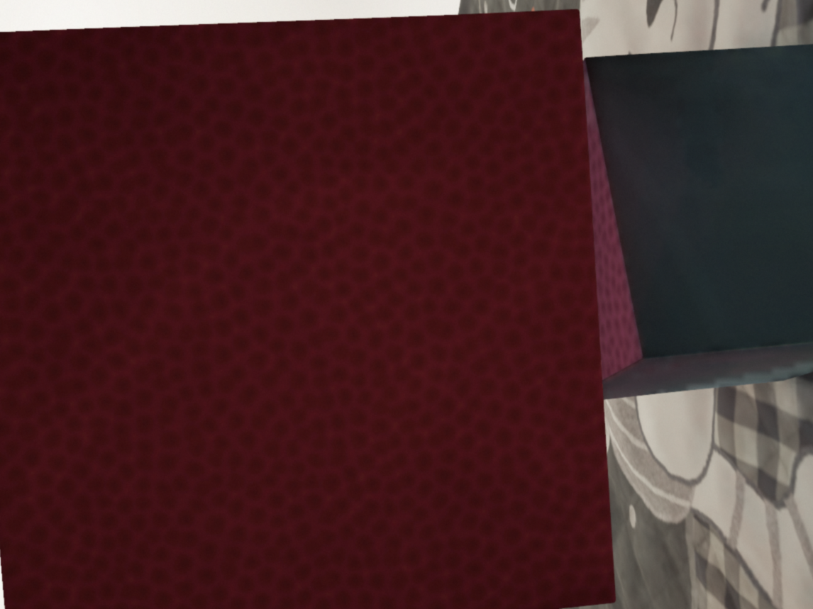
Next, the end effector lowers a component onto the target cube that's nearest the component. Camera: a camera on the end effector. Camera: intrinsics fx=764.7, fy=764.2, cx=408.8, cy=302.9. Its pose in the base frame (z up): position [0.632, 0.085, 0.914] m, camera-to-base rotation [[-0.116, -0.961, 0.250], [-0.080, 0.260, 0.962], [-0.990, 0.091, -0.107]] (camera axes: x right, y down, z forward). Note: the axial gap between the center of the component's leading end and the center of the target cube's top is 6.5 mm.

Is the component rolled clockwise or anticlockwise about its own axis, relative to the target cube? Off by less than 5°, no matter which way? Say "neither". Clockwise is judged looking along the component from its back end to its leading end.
Clockwise
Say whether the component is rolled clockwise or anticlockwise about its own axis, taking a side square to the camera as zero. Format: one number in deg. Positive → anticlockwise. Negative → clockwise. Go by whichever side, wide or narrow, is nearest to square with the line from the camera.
-2
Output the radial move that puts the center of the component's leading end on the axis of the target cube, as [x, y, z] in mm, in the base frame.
[7.2, -14.0, 0.0]
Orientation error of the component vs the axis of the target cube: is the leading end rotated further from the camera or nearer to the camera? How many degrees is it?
1° nearer
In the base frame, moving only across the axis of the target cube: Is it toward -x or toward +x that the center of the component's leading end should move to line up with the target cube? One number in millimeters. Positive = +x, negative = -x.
7.2
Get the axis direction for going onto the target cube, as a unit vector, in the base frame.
[0.00, 0.00, -1.00]
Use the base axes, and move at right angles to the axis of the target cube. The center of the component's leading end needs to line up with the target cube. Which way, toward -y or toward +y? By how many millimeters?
14.0 mm -y
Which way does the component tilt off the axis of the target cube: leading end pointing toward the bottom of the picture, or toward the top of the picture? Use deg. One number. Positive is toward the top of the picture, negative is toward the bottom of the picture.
-1
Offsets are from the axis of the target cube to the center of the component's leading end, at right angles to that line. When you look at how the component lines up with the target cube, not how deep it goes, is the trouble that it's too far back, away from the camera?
Yes
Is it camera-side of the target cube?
No.
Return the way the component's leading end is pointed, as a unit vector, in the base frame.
[-0.03, -0.01, -1.00]
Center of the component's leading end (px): (527, 304)
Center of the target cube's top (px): (566, 253)
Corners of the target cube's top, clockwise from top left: (583, 55), (643, 360), (552, 406), (516, 184)
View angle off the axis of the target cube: 72°
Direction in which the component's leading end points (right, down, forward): [0.99, -0.07, 0.09]
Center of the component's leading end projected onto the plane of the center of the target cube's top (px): (554, 302)
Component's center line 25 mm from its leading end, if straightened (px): (421, 314)
